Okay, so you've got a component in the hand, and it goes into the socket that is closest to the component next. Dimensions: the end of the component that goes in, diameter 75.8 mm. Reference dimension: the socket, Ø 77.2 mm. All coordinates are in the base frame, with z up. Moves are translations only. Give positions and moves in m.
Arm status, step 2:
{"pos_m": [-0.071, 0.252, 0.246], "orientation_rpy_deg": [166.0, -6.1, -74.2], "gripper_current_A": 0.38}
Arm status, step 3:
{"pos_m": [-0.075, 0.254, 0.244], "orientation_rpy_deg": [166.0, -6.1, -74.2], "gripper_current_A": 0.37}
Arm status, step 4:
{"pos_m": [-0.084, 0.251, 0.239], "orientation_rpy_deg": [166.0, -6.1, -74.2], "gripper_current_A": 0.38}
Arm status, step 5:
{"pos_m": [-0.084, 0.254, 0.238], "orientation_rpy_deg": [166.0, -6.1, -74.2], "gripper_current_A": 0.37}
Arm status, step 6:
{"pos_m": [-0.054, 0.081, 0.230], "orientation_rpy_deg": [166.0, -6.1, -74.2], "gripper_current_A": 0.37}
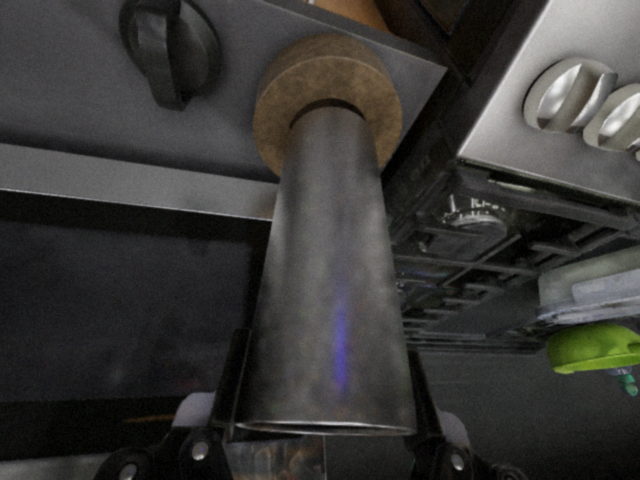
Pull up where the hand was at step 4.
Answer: [-0.084, 0.251, 0.239]
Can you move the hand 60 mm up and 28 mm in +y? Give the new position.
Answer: [-0.054, 0.109, 0.290]
